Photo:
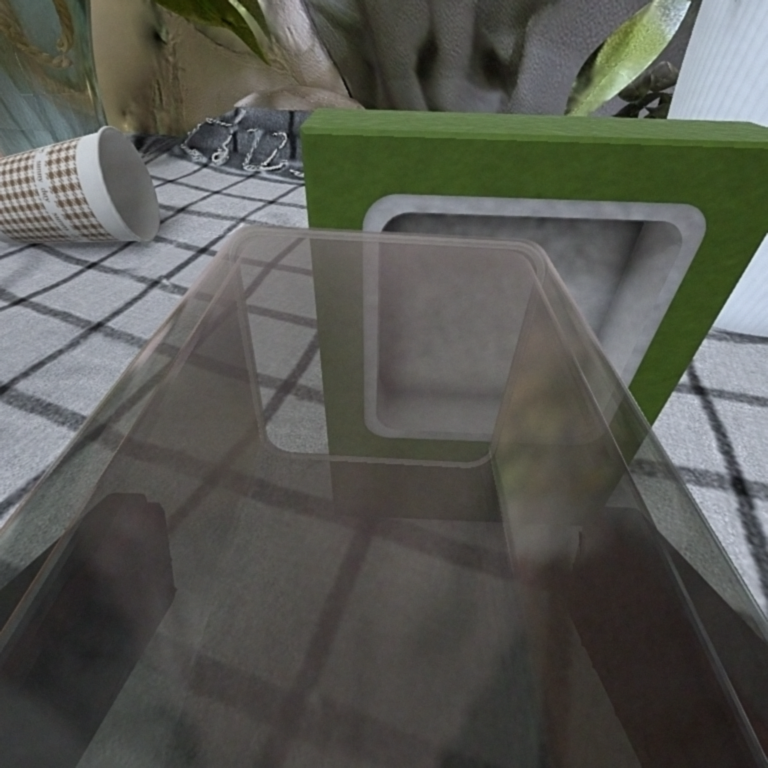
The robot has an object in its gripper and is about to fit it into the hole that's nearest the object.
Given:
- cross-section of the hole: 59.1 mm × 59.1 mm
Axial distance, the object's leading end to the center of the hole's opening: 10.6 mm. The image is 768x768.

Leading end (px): [382, 367]
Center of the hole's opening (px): [504, 345]
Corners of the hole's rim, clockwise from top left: [379, 211], [694, 222], [590, 437], [376, 429]
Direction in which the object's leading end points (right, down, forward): [0.03, -0.60, 0.80]
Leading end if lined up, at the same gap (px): [513, 373]
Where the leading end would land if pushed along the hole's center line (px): [383, 339]

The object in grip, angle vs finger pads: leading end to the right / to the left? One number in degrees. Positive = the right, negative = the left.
+1

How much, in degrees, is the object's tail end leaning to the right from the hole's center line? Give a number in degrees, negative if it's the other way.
+1

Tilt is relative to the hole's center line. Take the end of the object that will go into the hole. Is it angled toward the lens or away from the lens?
Away from the lens

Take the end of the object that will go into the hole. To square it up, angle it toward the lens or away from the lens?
Toward the lens

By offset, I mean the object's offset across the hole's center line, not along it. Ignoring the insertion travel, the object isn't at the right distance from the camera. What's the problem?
It's too close to the camera.

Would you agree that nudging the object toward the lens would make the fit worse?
Yes

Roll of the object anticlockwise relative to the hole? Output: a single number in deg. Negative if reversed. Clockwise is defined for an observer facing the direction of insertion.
-1

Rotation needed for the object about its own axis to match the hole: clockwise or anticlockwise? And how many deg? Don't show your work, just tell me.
Anticlockwise, 1 degree
